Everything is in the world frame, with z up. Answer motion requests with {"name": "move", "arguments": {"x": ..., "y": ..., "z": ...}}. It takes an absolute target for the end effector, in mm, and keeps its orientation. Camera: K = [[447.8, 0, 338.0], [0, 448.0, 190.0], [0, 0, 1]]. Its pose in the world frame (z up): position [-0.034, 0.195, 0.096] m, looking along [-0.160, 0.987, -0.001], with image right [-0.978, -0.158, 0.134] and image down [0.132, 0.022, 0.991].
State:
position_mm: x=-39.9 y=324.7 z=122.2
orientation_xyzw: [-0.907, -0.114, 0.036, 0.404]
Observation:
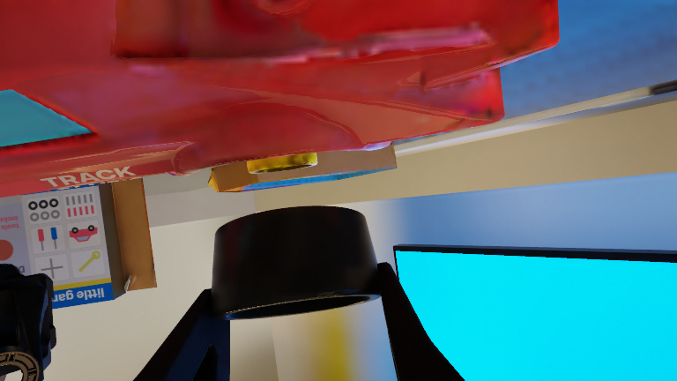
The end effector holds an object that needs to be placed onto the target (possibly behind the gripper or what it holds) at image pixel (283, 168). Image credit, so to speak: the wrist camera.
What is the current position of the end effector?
x=-39.9 y=324.7 z=122.2
